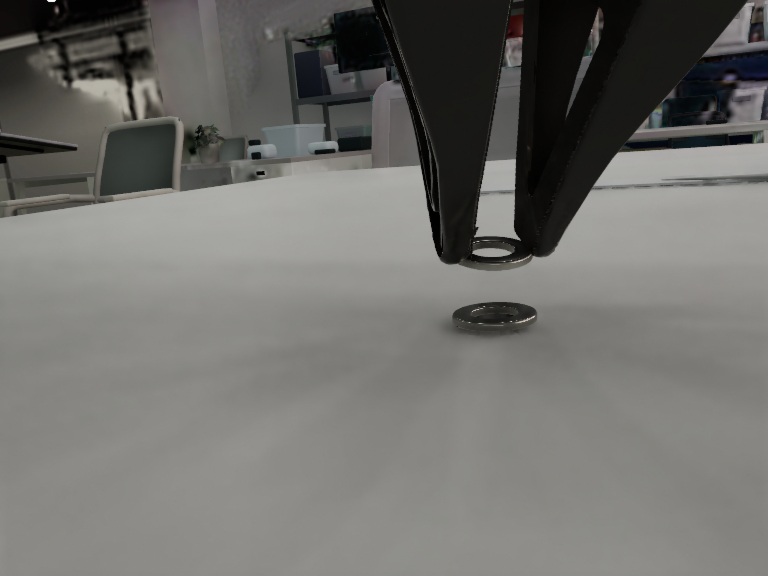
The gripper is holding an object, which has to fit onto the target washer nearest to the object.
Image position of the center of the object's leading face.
(491, 256)
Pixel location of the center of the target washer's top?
(494, 311)
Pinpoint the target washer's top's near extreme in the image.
(494, 323)
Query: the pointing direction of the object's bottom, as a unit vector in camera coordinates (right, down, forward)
[0.04, 0.92, 0.39]
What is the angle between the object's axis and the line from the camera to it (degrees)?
70 degrees
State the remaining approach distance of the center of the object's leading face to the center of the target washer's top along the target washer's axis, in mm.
11.5 mm
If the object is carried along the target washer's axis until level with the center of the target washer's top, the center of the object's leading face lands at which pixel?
(493, 302)
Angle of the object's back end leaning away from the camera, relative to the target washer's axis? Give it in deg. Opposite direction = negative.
-10
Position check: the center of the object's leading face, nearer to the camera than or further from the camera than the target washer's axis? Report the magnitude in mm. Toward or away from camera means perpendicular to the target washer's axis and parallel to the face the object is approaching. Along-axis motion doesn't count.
further, 8.8 mm
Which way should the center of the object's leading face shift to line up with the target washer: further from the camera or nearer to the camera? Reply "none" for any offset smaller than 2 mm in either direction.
nearer
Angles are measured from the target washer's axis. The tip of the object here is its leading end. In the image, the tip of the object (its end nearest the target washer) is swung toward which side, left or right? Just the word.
left
